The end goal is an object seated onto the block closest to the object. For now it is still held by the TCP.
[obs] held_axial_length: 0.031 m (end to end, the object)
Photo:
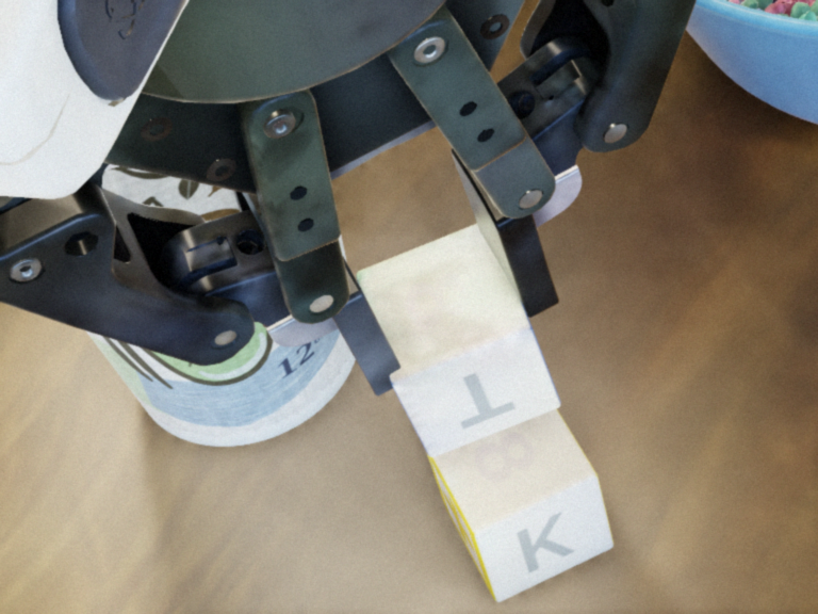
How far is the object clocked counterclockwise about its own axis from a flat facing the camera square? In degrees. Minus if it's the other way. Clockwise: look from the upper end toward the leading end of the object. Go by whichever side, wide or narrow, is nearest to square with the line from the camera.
-4
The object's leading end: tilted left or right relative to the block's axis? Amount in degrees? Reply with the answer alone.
4° right
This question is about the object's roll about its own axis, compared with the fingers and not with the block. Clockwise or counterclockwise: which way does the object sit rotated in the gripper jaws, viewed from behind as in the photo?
Clockwise
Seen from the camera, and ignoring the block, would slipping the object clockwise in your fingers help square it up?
No
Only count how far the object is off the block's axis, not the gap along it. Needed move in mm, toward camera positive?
10.7 mm
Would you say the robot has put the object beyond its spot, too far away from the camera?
Yes
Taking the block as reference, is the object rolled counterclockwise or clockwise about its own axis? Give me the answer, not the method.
Clockwise
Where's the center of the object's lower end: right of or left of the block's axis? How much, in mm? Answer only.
1.6 mm left
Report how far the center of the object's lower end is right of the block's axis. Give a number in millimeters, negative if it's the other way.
-1.6
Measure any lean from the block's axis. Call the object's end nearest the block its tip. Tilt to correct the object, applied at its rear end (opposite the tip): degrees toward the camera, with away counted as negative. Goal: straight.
-6°
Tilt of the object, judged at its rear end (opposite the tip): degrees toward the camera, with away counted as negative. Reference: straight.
6°
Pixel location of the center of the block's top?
(507, 455)
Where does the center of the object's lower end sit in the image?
(476, 378)
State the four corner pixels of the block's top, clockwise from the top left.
(419, 436), (540, 379), (599, 475), (472, 535)
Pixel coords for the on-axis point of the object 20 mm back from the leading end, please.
(453, 329)
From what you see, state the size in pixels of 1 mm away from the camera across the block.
3.8
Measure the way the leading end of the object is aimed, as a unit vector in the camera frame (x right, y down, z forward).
[0.26, 0.53, 0.81]
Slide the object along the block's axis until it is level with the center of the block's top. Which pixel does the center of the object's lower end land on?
(489, 419)
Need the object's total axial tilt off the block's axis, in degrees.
7
